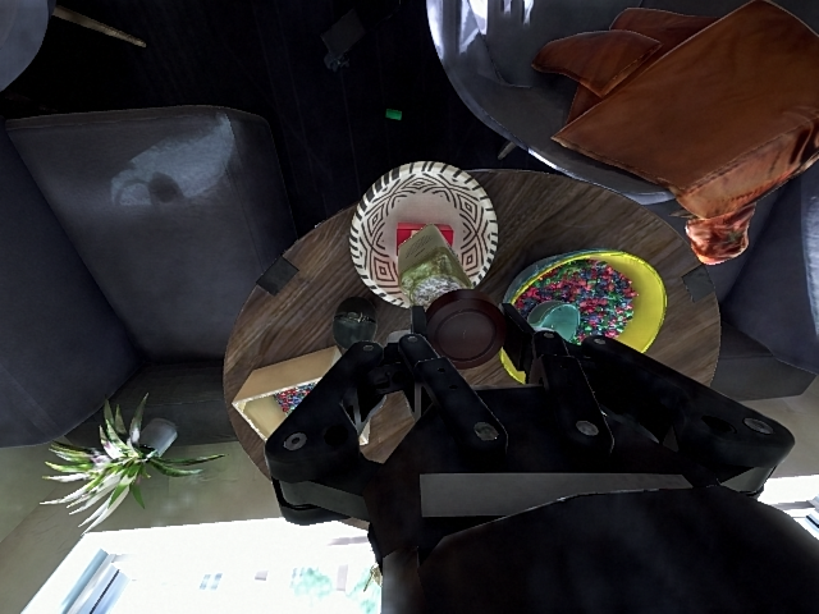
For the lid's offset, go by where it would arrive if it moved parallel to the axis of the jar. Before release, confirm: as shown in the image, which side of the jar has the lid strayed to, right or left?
Right
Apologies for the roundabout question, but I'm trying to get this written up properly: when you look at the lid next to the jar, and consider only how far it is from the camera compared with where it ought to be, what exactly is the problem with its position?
It's too far from the camera
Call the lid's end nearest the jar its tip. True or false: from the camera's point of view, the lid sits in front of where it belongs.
False
